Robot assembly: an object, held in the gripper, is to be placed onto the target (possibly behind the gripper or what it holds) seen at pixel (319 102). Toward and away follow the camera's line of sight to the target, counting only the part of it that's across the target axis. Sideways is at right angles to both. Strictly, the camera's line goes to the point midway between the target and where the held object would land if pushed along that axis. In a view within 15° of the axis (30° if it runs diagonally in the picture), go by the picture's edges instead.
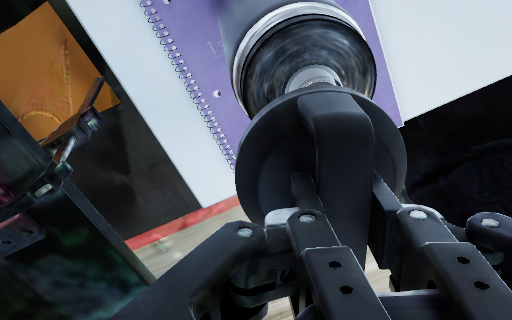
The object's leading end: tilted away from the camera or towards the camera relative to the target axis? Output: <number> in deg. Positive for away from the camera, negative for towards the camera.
11
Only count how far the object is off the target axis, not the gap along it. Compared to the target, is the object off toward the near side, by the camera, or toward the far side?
Toward the far side, 11.0 mm.
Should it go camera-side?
Yes.
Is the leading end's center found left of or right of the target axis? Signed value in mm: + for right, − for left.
-15.4
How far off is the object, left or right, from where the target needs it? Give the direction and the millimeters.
15.4 mm left
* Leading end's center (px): (316,165)
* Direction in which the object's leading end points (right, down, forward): [-0.05, -0.36, 0.93]
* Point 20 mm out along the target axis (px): (330,119)
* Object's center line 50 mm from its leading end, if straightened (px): (349,236)
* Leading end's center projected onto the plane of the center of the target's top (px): (301,132)
